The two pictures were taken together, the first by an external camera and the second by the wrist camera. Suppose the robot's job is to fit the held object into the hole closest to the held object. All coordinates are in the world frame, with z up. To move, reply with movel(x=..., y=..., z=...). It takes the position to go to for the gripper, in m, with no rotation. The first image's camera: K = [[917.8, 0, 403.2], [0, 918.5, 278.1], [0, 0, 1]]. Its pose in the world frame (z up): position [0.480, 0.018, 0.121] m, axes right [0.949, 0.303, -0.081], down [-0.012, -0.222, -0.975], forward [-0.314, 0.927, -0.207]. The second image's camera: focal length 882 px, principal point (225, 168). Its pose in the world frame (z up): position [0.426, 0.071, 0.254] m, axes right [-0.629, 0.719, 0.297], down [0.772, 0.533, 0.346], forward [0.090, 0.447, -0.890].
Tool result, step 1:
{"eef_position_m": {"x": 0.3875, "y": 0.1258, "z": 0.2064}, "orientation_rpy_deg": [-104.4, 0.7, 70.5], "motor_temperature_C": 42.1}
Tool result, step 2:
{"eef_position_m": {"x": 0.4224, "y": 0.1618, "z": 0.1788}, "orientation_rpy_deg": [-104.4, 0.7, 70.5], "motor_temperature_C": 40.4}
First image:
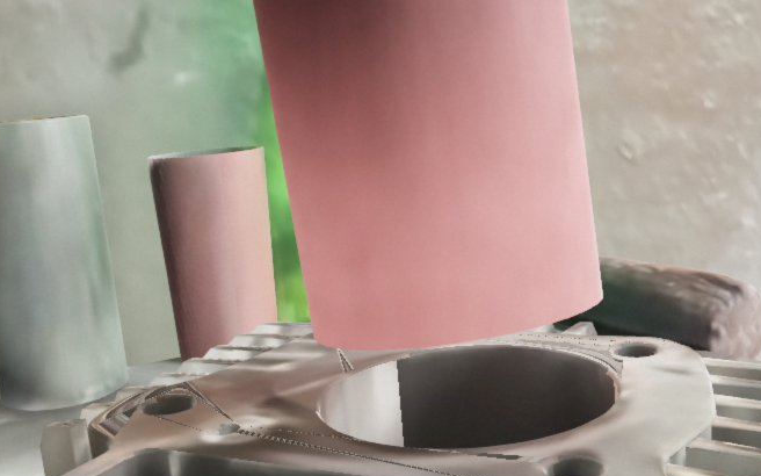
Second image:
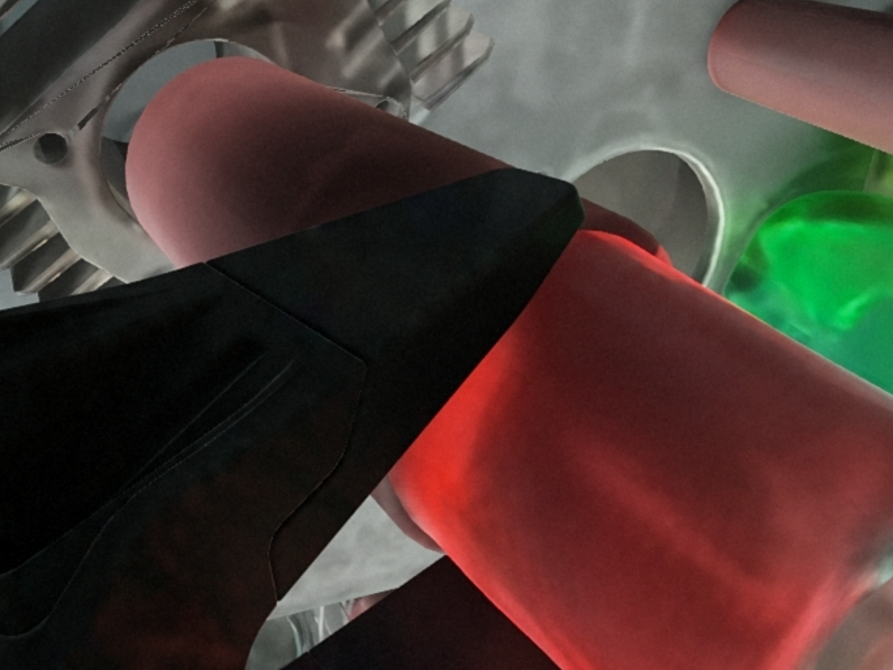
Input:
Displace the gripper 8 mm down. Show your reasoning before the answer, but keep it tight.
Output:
Now at {"x": 0.4224, "y": 0.1618, "z": 0.1788}
Move by {"x": 0.0000, "y": 0.0000, "z": -0.0080}
x: 0.4224 + 0.0000 = 0.4224
y: 0.1618 + 0.0000 = 0.1618
z: 0.1788 - 0.0080 = 0.1708
=> movel(x=0.4224, y=0.1618, z=0.1708)
